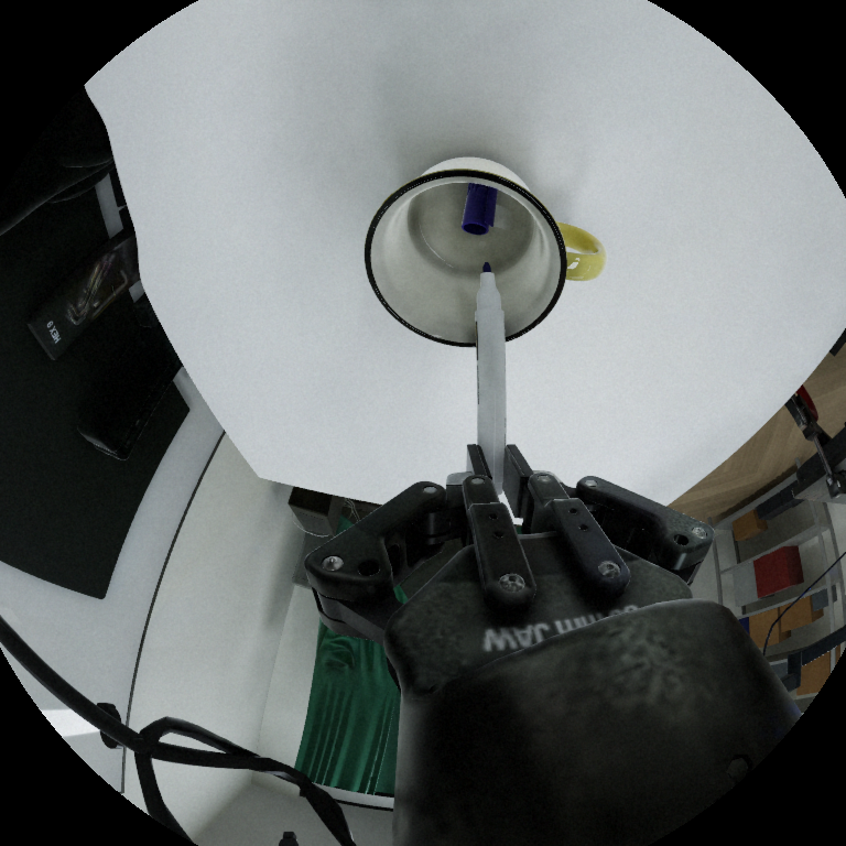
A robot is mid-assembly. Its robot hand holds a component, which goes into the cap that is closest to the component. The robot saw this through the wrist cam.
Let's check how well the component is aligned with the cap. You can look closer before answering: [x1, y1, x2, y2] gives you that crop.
[430, 200, 550, 320]
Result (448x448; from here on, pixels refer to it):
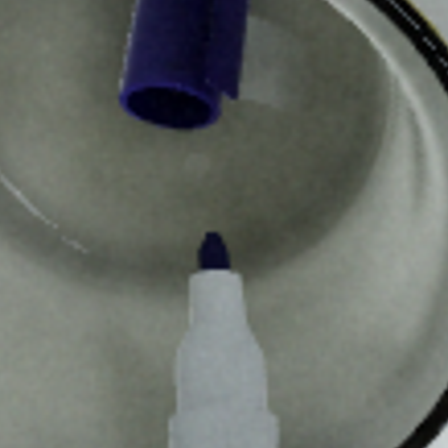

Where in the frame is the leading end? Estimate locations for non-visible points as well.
[212, 231]

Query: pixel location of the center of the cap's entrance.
[169, 107]

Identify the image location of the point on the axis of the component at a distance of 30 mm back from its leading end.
[223, 430]

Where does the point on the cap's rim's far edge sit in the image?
[167, 126]

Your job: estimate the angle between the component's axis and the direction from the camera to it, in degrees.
65.8°

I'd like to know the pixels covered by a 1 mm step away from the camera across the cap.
2.9

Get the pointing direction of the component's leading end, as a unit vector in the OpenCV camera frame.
[-0.01, -1.00, -0.06]

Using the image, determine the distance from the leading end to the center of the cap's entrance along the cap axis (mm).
21.9 mm

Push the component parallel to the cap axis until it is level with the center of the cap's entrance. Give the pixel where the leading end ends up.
[231, 101]

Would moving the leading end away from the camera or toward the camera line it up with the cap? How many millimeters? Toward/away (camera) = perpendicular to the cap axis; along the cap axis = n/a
away, 5.5 mm

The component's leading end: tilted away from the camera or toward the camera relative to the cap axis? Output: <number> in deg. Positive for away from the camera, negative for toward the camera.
+2.7

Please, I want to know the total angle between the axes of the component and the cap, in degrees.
11.3°
